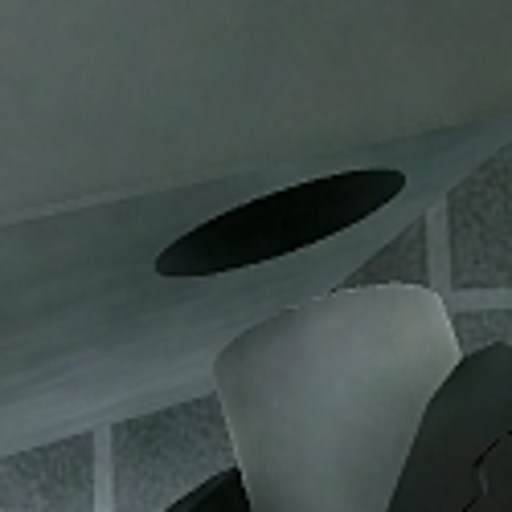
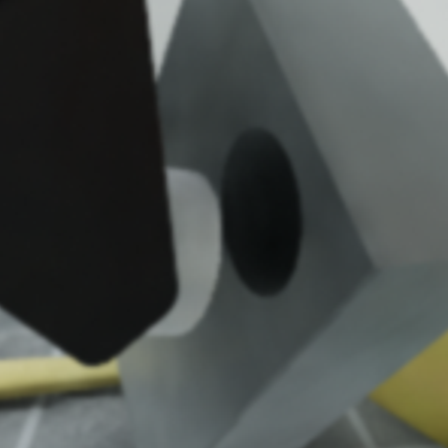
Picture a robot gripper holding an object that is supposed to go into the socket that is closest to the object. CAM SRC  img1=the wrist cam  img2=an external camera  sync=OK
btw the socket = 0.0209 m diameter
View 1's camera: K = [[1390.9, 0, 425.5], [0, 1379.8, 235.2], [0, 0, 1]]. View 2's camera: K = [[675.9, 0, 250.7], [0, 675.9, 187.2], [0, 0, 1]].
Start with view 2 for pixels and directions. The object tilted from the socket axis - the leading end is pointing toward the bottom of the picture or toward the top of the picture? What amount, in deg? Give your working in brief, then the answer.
Leading end at [183, 252]
10 mm back along its center line: [101, 244]
If it were straight, that would be at [100, 261]
The difference has a component of 16.2 px toward the top of the picture
At about 9.02 px/mm, that's 16.2 / 9.02 = 1.8 mm
Its rear end leans asin(1.8 / 10) = 10° that way, so its leading end points toward the bottom of the picture
Answer: down, 10°
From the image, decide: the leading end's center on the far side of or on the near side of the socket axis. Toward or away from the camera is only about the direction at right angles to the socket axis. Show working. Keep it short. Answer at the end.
View 2: leading end at [183, 252], socket at [256, 212]
View 1: leading end at [327, 337], socket at [281, 225]
Let g be the gap along the axis, d the offset away from view 2's camera, and s the offset downward in view 2
s ≈ 3.9 mm
In view 2 it looks 9.0 mm out along the axis: 0.89 g + 0.46 d - 0.01 s = 9.0
In view 1 it looks 0.3 mm across the axis (right is positive): -0.83 d + 0.56 s = 0.3
Solving: g = 9.0 mm, d = 2.3 mm
Answer: far side
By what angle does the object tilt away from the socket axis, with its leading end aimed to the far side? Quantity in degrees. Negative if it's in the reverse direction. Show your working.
Leading end at [183, 252]
10 mm back along its center line: [101, 244]
If it were straight, that would be at [100, 261]
The difference has a component of 1.3 px to the near side
At about 2.22 px/mm, that's 1.3 / 2.22 = 0.6 mm
Its rear end leans asin(0.6 / 10) = 3° that way, so its leading end points to the far side
Answer: 3
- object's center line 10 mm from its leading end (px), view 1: [363, 452]
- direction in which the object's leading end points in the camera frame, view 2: [0.87, 0.13, 0.48]
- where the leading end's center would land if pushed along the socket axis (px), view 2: [251, 244]
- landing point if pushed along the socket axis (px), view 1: [289, 236]
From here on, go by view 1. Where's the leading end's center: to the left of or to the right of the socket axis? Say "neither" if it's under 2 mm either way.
neither
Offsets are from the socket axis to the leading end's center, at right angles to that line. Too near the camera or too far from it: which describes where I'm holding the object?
Too far from it.
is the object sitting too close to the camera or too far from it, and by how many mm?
too far from the camera, 4.5 mm
